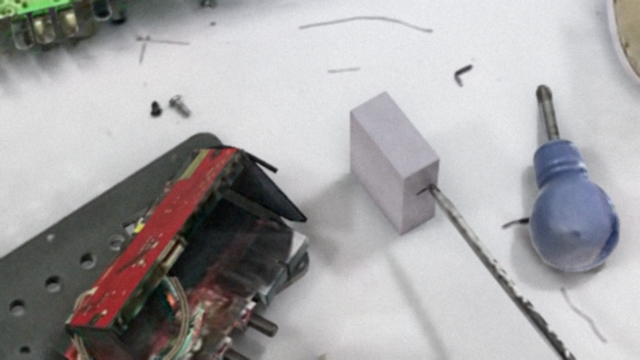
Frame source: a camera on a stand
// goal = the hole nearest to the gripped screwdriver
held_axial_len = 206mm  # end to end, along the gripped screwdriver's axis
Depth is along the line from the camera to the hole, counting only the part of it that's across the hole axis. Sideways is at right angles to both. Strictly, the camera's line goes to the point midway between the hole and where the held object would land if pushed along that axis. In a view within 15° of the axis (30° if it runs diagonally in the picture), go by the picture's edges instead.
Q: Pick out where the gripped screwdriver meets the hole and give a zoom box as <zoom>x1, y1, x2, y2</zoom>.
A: <zoom>380, 150, 480, 250</zoom>
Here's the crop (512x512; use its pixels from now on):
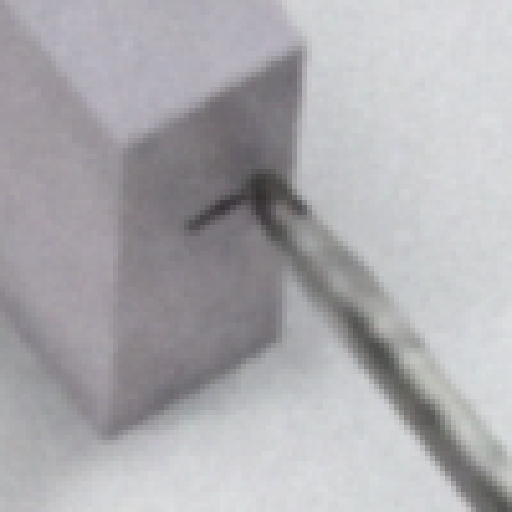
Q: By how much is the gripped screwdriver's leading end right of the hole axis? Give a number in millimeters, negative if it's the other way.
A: 3.9
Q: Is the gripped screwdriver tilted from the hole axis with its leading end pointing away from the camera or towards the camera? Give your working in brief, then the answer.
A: If it were straight, the gripped screwdriver would be seen about 67° from end-on
It's seen about 58° from end-on
Its rear end leans 67 - 58 = 9° towards the camera, so its leading end points away from the camera
=> away
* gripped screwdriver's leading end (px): (255, 179)
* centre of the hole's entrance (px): (218, 210)
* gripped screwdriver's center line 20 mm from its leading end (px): (386, 346)
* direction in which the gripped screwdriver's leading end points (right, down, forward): [-0.49, -0.67, 0.56]
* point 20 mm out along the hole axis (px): (360, 389)
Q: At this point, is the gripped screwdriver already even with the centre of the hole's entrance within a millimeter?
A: yes
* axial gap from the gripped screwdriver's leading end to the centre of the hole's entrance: 0.4 mm
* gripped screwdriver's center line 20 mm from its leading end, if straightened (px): (398, 358)
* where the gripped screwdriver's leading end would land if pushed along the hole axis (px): (251, 175)
